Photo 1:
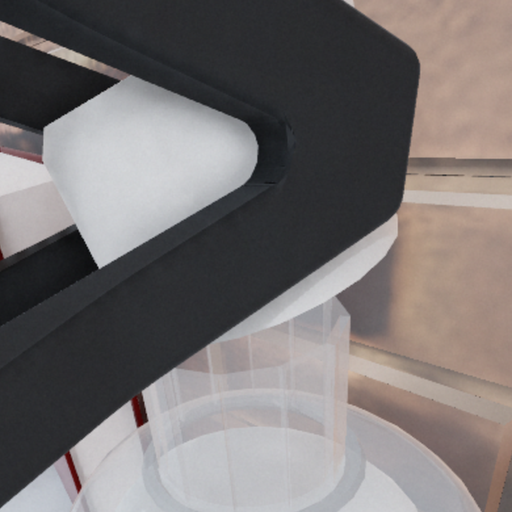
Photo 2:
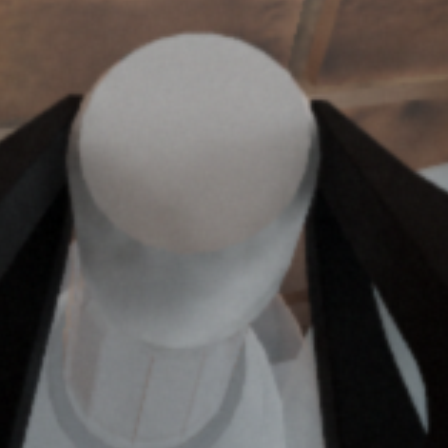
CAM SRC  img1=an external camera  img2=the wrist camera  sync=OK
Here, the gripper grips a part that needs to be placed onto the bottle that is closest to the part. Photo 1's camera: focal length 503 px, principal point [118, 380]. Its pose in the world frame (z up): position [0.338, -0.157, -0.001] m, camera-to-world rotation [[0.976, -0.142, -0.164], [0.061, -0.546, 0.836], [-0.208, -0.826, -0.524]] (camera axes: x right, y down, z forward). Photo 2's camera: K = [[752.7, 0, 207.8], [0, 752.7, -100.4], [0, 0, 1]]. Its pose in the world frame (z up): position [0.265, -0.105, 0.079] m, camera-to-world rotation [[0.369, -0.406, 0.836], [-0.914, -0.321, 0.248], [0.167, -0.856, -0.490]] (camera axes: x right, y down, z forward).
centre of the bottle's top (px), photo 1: [233, 320]
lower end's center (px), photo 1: [249, 270]
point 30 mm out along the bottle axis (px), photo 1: [211, 103]
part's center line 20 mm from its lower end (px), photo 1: [195, 131]
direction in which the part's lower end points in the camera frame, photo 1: [0.46, 0.77, 0.45]
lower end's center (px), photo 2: [187, 221]
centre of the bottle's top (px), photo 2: [168, 263]
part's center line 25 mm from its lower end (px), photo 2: [193, 147]
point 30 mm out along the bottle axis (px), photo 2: [196, 139]
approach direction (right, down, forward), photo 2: [-0.17, 0.86, 0.49]
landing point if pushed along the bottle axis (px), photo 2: [180, 252]
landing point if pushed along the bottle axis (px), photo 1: [253, 320]
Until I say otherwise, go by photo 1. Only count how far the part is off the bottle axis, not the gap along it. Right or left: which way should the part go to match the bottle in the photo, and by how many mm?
Left, 3.0 mm
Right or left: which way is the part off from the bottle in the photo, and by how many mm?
Right, 3.0 mm
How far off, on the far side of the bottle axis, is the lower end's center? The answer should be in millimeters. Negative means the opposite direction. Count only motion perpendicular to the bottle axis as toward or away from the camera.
-0.6
